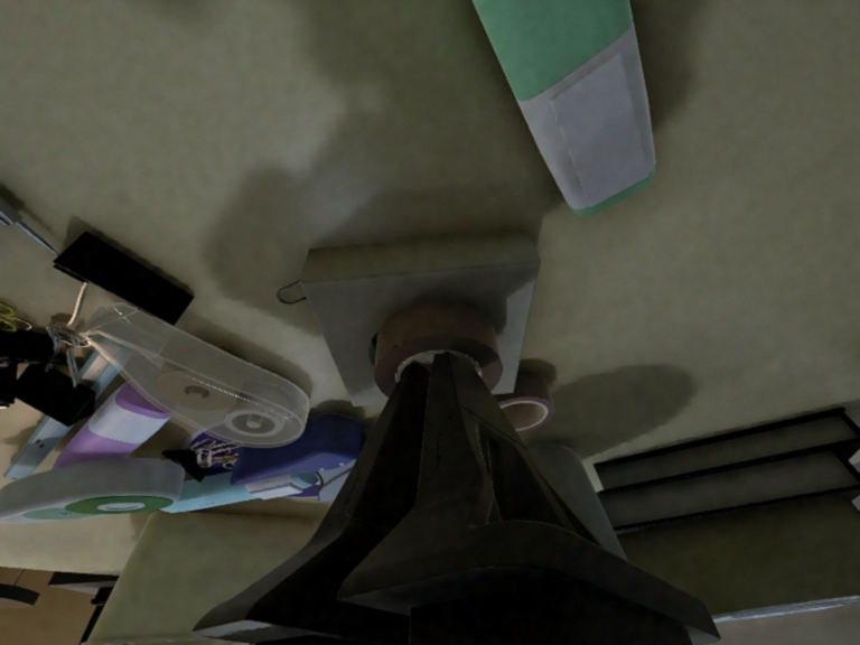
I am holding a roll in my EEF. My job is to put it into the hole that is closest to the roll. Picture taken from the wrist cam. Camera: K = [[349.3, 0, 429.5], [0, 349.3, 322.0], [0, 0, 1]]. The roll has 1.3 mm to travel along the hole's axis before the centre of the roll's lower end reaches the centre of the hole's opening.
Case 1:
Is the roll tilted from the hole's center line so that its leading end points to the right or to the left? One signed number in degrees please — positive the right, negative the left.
1

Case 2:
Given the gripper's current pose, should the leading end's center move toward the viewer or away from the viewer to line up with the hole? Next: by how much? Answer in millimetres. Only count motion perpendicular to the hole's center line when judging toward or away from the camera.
7.2 mm away

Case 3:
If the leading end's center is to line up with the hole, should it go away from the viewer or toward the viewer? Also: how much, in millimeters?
7.2 mm away

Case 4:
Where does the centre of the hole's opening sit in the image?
(426, 353)

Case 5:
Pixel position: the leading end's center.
(436, 342)

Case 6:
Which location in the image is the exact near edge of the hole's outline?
(422, 312)

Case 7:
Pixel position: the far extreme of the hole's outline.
(430, 385)

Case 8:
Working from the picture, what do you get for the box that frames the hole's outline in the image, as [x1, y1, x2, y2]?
[368, 312, 484, 385]

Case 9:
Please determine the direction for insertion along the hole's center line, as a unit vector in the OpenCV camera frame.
[-0.06, -0.72, 0.69]

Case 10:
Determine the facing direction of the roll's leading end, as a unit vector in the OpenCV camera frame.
[-0.04, -0.72, 0.69]

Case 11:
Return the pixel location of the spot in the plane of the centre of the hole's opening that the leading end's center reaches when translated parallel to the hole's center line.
(436, 339)

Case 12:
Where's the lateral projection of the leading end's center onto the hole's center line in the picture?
(427, 356)
